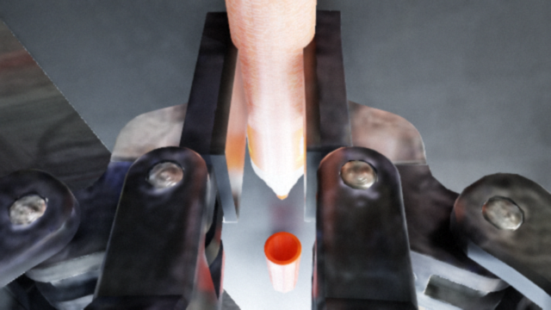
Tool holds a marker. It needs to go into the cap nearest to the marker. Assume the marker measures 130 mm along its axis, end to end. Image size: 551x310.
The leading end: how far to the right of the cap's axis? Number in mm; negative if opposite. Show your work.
Leading end at (282, 197), cap at (282, 247)
Gap along the axis ≈ 39.2 mm
Pushed straight in, it lands at (284, 258)
Its miss has a component of 1.0 px right
Scale that way ≈ 2.66 px/mm
Offset = 1.0 / 2.66 = 0.4 mm
Answer: 0.4
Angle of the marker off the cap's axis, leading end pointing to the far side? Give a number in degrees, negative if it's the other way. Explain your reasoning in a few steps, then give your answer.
If it were straight, the marker would be seen about 35° from end-on
It's seen about 25° from end-on
Its back end leans 35 - 25 = 10° to the near side, so its leading end points to the far side
Answer: 10
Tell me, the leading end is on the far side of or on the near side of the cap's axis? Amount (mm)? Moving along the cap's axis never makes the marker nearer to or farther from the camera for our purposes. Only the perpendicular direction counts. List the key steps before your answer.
Leading end at (282, 197), cap at (282, 247)
Gap along the axis ≈ 39.2 mm
Pushed straight in, it lands at (284, 258)
Its miss has a component of 10.9 px to the near side
Scale that way ≈ 2.36 px/mm
Offset = 10.9 / 2.36 = 4.6 mm
Answer: near side, 4.6 mm
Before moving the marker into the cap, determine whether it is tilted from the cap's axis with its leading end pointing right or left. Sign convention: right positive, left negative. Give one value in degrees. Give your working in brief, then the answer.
Leading end at (282, 197)
50 mm back along its center line: (277, 105)
If it were straight, that would be at (278, 77)
The difference has a component of 2.5 px left
At about 4.24 px/mm, that's 2.5 / 4.24 = 0.6 mm
Its back end leans asin(0.6 / 50) = 1° that way, so its leading end points right
Answer: 1
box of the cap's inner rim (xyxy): [267, 234, 297, 261]
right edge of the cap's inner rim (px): (297, 247)
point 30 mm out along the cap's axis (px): (281, 202)
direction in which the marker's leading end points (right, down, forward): [0.04, 0.50, 0.87]
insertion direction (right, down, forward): [0.03, 0.64, 0.76]
